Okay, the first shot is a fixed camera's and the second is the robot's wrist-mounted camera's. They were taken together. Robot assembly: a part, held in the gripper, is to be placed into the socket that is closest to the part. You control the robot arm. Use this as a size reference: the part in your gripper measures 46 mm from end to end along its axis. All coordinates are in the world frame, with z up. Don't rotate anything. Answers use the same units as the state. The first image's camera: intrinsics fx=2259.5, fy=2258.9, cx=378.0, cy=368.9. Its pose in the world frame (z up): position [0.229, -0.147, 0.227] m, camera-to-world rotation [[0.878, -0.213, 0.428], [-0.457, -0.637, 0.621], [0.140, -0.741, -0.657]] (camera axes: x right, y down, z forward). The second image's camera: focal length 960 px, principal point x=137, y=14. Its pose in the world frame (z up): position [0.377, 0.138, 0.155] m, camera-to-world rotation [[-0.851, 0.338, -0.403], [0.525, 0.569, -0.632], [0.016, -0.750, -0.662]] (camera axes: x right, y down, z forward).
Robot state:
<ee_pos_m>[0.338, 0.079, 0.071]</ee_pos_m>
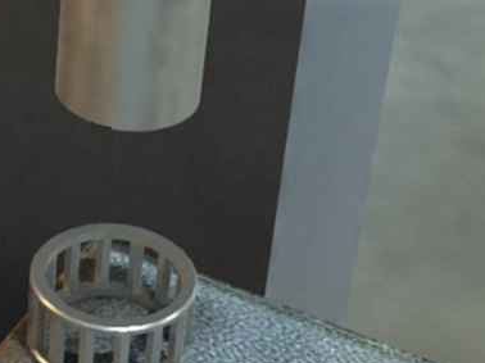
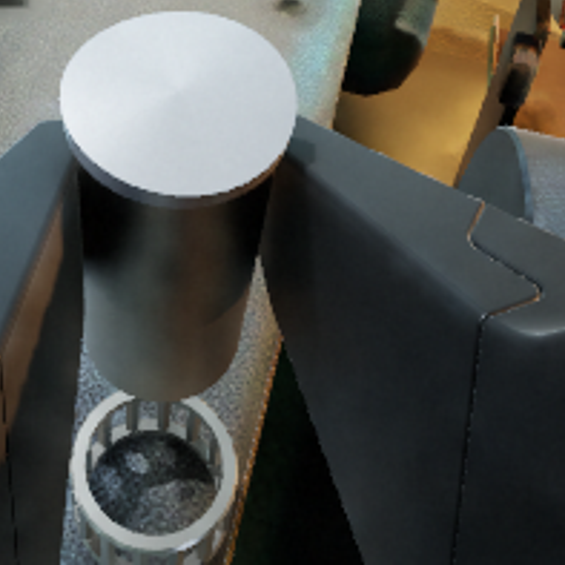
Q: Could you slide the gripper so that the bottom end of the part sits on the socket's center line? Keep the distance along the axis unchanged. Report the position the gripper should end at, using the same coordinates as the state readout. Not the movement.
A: [0.339, 0.081, 0.071]
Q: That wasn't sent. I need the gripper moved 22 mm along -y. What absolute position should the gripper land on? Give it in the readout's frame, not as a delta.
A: [0.338, 0.057, 0.071]
